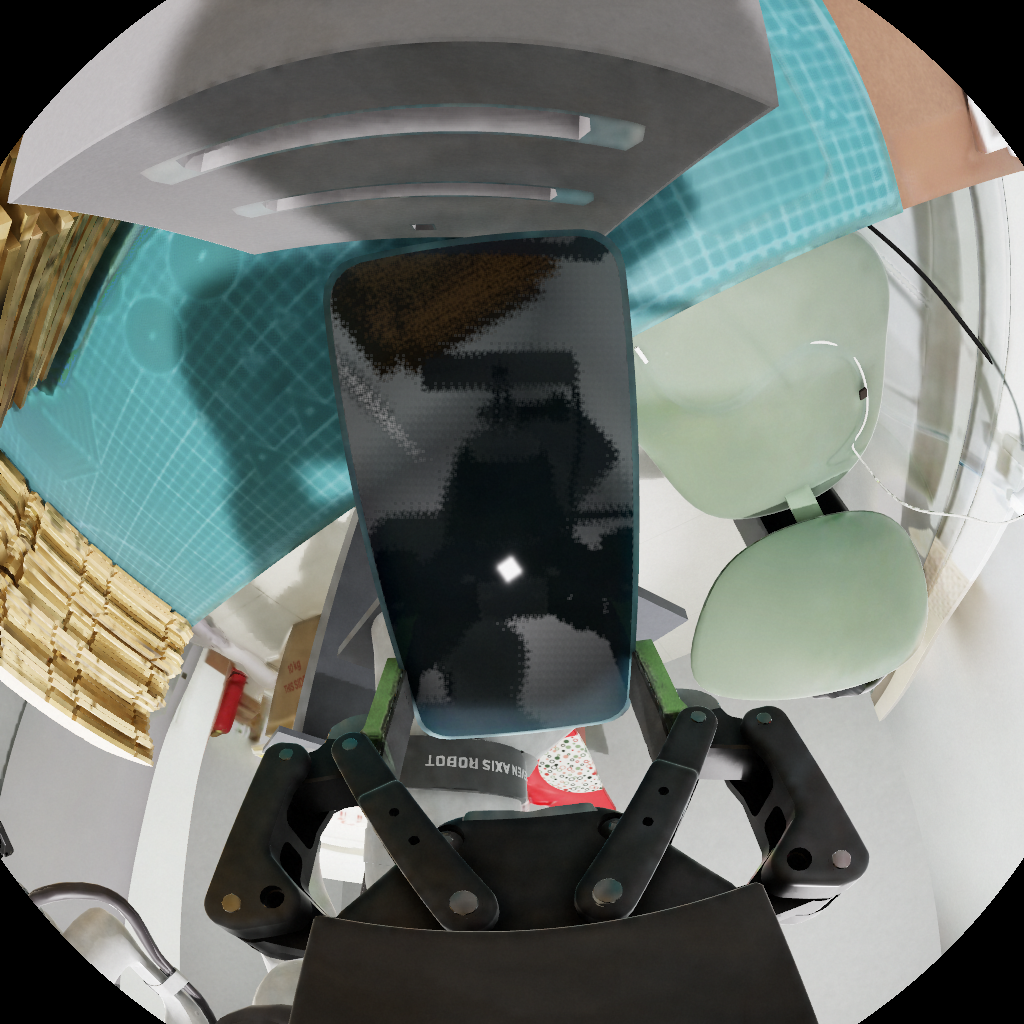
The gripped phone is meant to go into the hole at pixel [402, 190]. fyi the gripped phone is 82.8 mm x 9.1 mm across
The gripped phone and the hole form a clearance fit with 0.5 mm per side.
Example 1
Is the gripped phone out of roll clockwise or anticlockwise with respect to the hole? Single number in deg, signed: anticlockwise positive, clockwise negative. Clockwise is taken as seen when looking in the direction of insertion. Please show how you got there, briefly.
Across its leading end, its midline runs from (342, 260) to (597, 229)
Matched to the hole, that would run from (341, 260) to (597, 230)
So it's rolled about 1° anticlockwise
=> 1

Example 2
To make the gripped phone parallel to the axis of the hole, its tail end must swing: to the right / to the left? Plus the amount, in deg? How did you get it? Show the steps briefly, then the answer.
Leading end at (468, 237)
50 mm back along its center line: (487, 416)
If it were straight, that would be at (459, 416)
The difference has a component of 26.3 px to the right
At about 3.63 px/mm, that's 26.3 / 3.63 = 7.2 mm
Its tail end leans asin(7.2 / 50) = 8° that way, so its leading end points to the left
=> 8° left

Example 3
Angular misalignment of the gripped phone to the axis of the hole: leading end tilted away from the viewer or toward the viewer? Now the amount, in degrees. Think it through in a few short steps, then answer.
If it were straight, the gripped phone would be seen about 76° from end-on
It's seen about 72° from end-on
Its tail end leans 76 - 72 = 4° toward the viewer, so its leading end points away from the viewer
=> 4° away

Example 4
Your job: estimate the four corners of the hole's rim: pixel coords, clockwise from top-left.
(257, 203), (560, 189), (554, 200), (273, 212)

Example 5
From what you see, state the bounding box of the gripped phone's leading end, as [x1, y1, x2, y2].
[336, 224, 601, 264]

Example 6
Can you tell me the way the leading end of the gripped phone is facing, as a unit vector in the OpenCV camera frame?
[-0.10, -0.94, -0.33]

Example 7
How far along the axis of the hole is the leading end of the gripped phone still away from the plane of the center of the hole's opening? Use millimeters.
14.6 mm

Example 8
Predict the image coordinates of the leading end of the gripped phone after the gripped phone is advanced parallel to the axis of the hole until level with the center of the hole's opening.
(471, 189)
